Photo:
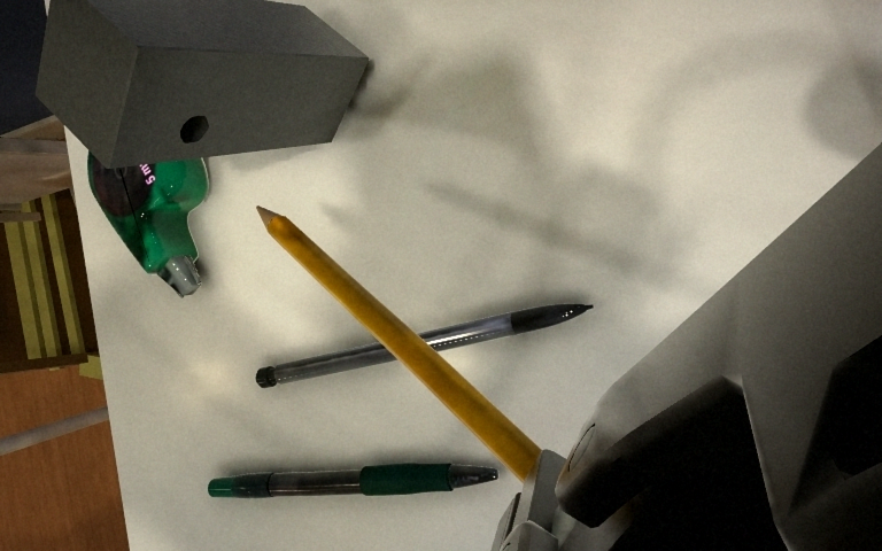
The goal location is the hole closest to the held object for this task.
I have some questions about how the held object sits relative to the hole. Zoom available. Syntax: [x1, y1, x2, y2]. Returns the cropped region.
[140, 110, 400, 370]
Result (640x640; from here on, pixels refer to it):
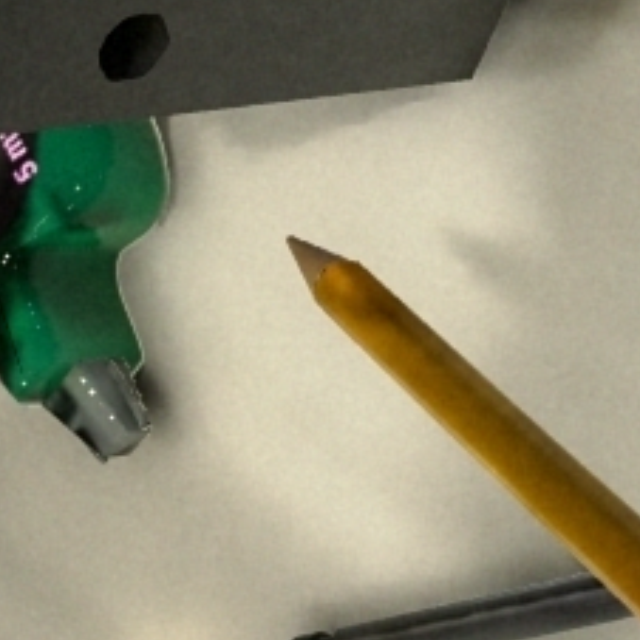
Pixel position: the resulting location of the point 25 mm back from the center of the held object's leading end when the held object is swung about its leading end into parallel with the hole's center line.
[421, 364]
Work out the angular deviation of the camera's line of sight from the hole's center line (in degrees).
51
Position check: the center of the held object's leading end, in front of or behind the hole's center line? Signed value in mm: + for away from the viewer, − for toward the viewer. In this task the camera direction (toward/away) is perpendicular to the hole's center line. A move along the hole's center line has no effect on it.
10.6
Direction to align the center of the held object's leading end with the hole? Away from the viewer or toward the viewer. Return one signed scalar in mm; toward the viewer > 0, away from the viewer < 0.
10.6
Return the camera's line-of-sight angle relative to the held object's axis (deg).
36
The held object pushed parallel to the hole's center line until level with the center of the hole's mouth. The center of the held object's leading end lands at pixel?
[151, 107]
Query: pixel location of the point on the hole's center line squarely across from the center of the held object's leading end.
[278, 182]
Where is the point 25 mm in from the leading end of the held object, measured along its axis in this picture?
[384, 327]
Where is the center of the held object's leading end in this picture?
[288, 238]
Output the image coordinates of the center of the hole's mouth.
[134, 47]
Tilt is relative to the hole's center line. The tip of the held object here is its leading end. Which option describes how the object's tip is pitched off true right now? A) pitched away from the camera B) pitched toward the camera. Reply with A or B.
A
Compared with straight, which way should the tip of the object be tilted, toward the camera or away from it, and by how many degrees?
Toward the camera, 23°
